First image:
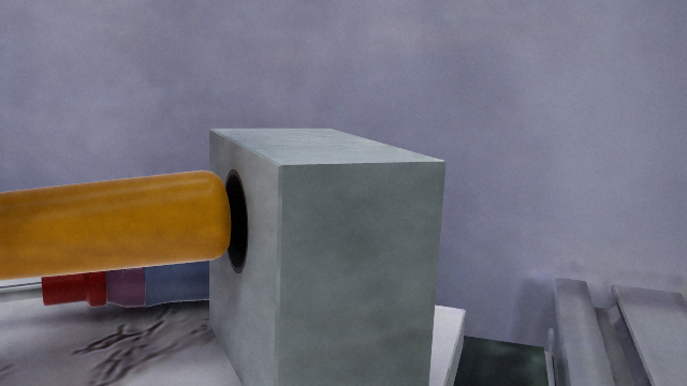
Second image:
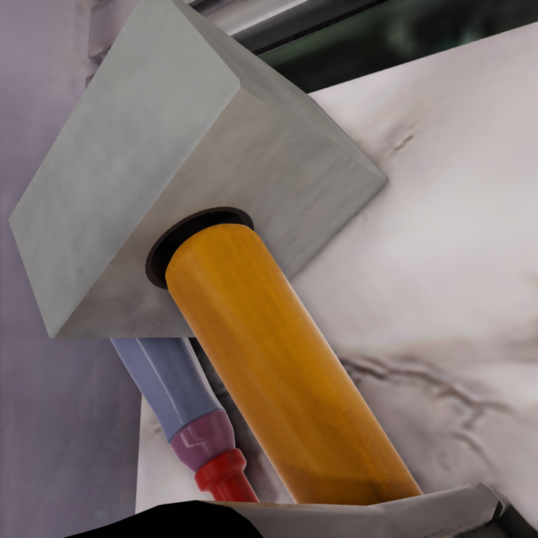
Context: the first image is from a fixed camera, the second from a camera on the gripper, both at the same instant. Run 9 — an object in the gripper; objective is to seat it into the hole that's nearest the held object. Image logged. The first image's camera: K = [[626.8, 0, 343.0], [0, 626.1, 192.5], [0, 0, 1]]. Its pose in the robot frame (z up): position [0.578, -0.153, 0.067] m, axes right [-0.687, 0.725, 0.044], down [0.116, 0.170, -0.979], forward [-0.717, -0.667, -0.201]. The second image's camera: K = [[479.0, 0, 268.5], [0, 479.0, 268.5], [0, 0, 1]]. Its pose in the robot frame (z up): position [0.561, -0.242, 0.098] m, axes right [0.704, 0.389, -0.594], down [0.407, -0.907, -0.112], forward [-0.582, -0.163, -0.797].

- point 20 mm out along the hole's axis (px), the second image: [252, 334]
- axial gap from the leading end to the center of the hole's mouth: 2.6 mm
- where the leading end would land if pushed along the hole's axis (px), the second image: [200, 240]
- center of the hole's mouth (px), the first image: [234, 221]
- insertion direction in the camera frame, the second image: [-0.49, -0.73, 0.47]
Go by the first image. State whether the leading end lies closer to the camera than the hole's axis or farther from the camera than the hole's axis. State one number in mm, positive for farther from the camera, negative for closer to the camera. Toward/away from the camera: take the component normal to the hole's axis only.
-3.0
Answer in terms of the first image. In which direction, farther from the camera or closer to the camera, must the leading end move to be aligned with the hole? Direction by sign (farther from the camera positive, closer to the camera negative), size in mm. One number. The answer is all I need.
3.0
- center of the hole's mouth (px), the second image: [202, 251]
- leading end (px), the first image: [225, 213]
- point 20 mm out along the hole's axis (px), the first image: [137, 227]
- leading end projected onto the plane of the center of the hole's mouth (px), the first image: [237, 212]
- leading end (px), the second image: [206, 250]
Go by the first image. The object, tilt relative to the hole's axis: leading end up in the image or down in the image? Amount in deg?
up, 3°
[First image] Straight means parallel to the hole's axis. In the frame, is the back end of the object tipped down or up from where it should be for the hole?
down
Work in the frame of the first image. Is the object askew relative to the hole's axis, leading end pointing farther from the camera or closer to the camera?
closer
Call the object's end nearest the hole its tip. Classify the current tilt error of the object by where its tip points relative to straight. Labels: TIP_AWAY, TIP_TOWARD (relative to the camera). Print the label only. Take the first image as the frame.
TIP_TOWARD
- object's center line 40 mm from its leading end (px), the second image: [330, 451]
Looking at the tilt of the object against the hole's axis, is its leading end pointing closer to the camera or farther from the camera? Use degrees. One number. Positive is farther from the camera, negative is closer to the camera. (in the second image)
-4
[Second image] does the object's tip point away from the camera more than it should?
no
